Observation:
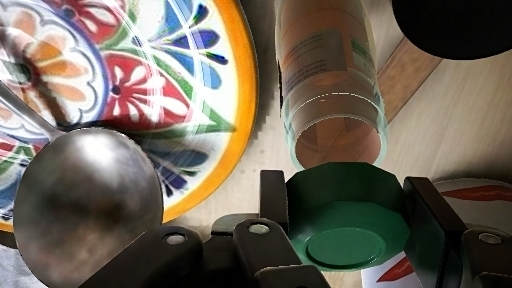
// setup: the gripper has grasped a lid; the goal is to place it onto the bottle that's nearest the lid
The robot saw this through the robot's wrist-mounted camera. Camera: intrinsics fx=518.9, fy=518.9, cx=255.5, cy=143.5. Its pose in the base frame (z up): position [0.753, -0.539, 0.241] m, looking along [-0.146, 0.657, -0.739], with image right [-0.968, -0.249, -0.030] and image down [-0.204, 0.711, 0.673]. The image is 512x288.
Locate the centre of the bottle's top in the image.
(338, 150)
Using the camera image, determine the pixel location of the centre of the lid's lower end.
(339, 201)
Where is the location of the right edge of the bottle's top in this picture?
(388, 145)
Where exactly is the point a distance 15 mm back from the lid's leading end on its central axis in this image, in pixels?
(343, 242)
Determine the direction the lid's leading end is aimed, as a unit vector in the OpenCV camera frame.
[0.02, -0.74, 0.67]
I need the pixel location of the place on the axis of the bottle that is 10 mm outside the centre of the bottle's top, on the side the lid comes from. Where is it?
(340, 170)
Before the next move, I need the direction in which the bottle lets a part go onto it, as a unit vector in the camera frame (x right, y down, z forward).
[0.03, -0.67, 0.74]
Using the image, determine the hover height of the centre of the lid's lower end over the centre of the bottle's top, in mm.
25.2 mm
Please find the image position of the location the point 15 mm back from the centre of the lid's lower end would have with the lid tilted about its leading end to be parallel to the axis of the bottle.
(343, 240)
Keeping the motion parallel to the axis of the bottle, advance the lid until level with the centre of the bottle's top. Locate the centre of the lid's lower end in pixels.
(332, 148)
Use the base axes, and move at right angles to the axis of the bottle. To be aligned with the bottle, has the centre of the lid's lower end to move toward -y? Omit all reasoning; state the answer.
No
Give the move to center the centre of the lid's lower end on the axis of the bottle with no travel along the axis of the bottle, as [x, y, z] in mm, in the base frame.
[-2.3, 0.7, 0.0]
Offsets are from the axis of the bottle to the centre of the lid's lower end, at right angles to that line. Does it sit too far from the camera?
No.
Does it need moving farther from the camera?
Yes.
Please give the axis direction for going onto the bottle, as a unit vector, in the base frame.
[0.00, 0.00, -1.00]
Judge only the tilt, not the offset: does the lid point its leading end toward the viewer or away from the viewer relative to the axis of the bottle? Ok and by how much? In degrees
Toward, 5°
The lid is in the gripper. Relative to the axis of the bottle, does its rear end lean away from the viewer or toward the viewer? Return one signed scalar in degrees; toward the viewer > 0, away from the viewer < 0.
-5
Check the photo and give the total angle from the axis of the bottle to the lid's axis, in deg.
5°
